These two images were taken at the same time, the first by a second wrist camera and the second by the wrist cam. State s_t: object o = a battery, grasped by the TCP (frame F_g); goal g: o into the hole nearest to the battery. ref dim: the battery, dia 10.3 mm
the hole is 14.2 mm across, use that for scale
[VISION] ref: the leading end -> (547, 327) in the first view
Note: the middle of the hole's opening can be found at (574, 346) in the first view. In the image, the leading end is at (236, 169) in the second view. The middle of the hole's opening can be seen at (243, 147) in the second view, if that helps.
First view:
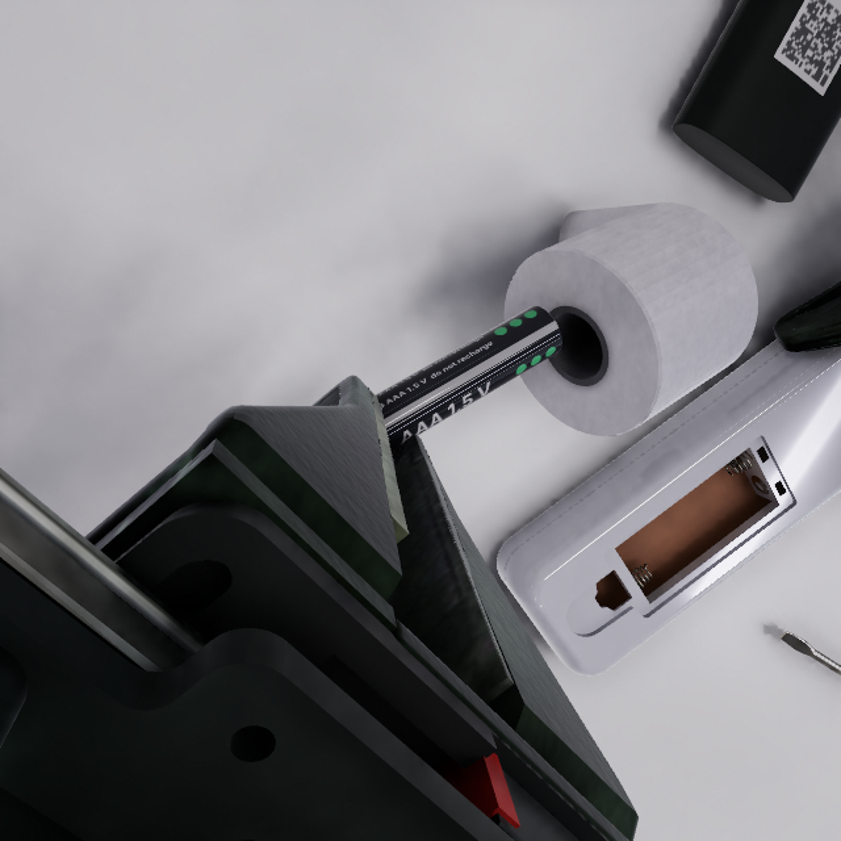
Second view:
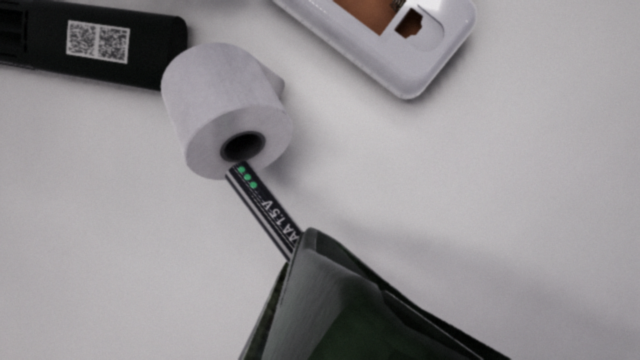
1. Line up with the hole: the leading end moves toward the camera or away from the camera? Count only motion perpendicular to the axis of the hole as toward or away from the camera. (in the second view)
toward
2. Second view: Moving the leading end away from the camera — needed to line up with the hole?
no
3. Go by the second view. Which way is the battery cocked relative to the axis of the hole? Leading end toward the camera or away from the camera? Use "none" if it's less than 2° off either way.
toward
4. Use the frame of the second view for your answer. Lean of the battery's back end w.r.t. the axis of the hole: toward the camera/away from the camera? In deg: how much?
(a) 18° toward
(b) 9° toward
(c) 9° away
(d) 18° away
c
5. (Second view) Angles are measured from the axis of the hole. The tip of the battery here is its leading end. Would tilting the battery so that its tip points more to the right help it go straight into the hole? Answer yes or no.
yes
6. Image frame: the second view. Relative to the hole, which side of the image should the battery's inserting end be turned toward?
Right
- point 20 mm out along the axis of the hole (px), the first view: (503, 385)
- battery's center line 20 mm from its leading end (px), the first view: (463, 376)
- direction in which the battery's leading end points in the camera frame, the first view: [0.83, -0.49, 0.26]
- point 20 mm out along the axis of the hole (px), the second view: (264, 191)
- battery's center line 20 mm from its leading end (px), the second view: (269, 211)
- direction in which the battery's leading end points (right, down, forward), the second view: [-0.63, -0.75, 0.21]
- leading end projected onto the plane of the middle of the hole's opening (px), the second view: (231, 157)
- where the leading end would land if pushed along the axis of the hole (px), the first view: (567, 317)
